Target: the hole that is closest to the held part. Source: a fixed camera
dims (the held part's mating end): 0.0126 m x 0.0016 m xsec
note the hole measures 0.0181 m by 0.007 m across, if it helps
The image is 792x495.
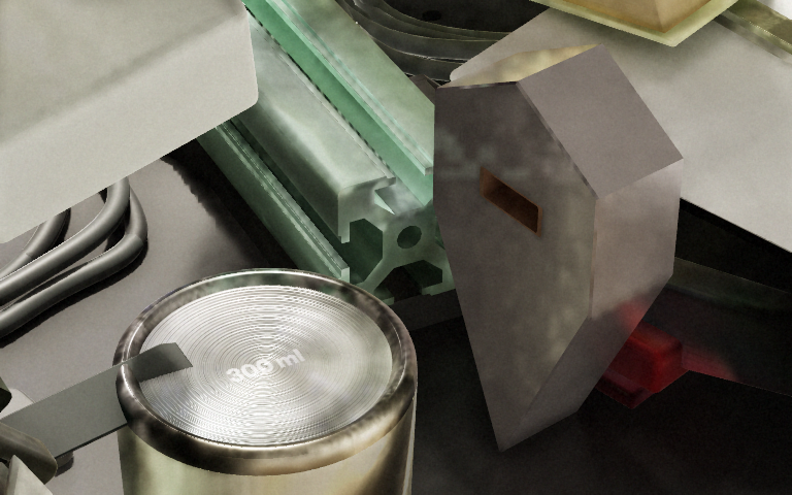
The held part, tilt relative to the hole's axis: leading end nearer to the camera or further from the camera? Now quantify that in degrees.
nearer, 1°
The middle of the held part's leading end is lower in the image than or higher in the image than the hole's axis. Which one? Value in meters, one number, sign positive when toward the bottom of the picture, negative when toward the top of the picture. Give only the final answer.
0.0015
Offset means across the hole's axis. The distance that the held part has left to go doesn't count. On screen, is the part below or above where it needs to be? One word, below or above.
below
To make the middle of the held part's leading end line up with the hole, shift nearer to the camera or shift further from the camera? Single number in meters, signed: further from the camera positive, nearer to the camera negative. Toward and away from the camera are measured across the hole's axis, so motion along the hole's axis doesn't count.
-0.0047
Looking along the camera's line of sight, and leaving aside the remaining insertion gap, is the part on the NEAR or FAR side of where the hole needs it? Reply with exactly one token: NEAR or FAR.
FAR
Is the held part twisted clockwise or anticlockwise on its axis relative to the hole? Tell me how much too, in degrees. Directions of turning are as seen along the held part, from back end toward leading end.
clockwise, 23°
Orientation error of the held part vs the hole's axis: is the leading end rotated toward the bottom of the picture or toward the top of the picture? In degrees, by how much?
up, 1°
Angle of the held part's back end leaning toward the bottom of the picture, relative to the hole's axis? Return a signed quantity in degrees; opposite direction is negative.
1
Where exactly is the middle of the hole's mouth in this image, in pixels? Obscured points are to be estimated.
(510, 201)
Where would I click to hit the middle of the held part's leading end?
(189, 362)
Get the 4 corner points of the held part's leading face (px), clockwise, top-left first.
(174, 339), (205, 381), (204, 384), (173, 342)
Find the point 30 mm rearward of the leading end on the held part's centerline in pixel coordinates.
(63, 425)
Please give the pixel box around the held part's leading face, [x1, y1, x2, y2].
[173, 339, 205, 384]
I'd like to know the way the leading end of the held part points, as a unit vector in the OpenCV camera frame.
[0.78, -0.39, 0.49]
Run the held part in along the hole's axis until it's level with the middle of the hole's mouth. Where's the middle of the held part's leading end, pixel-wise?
(502, 212)
